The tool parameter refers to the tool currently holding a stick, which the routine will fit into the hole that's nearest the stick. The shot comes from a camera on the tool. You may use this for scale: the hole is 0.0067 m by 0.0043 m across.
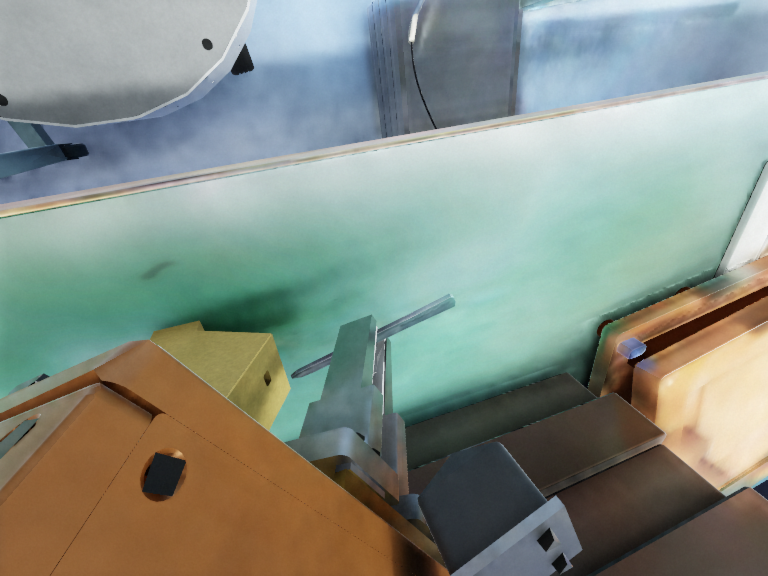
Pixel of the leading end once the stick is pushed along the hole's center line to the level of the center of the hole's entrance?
(275, 375)
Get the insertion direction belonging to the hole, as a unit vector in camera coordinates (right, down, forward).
[-0.98, -0.01, 0.18]
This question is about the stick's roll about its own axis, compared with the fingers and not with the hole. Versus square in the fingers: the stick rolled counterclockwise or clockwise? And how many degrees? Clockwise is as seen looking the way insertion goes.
Unclear from this view: somewhere between 12° clockwise and 29° counterclockwise. I'd look again from closer, or from another side.
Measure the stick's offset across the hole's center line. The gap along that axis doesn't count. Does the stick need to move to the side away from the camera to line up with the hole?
No
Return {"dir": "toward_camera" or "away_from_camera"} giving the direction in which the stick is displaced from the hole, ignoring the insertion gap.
{"dir": "away_from_camera"}
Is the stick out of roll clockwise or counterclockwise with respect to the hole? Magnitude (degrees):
Hard to tell from this view: probably between 14° clockwise and 27° counterclockwise. I'd look again from closer, or from another side.
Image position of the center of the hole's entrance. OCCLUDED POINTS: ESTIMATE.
(267, 378)
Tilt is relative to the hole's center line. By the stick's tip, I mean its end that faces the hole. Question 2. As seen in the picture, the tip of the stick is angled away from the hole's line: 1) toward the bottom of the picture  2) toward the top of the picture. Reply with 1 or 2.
1
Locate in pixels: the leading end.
(291, 376)
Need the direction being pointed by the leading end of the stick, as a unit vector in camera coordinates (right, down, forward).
[-0.89, 0.44, 0.12]
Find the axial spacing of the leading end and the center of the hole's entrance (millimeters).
8.1 mm
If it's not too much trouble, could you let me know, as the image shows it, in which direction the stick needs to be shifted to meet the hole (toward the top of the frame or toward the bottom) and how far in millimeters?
Toward the bottom of the frame, 1.3 mm
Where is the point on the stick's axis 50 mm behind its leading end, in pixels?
(388, 330)
